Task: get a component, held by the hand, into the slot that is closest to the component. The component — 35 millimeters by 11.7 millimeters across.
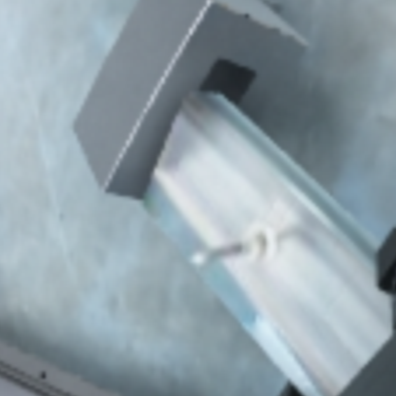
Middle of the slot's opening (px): [203, 122]
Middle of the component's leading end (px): [179, 148]
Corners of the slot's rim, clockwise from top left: [218, 56], [258, 72], [190, 183], [150, 172]
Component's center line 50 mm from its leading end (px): [284, 261]
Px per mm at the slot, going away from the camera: 2.9
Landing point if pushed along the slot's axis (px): [176, 144]
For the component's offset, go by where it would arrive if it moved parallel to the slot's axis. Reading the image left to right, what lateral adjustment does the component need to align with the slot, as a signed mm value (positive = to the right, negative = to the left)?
+9.1 mm
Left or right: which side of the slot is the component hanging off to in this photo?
left
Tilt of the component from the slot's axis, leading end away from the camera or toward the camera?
Toward
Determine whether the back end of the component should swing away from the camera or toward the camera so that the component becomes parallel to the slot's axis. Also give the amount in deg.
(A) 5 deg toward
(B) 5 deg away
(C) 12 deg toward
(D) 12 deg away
A
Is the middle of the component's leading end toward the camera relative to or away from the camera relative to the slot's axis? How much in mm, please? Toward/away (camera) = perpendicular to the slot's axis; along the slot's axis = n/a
Away, 1.0 mm
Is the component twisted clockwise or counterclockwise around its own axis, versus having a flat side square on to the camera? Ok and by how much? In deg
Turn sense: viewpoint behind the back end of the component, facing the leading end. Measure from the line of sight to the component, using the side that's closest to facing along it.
Counterclockwise, 31 deg
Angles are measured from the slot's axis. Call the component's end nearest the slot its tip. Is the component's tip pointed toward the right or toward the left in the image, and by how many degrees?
Toward the left, 7°
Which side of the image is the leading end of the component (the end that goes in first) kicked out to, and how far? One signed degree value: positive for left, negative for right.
7°
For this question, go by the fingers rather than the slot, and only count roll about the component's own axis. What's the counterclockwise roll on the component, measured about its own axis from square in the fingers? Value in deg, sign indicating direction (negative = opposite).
6
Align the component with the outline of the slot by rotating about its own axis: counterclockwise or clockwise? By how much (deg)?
Clockwise, 6 deg
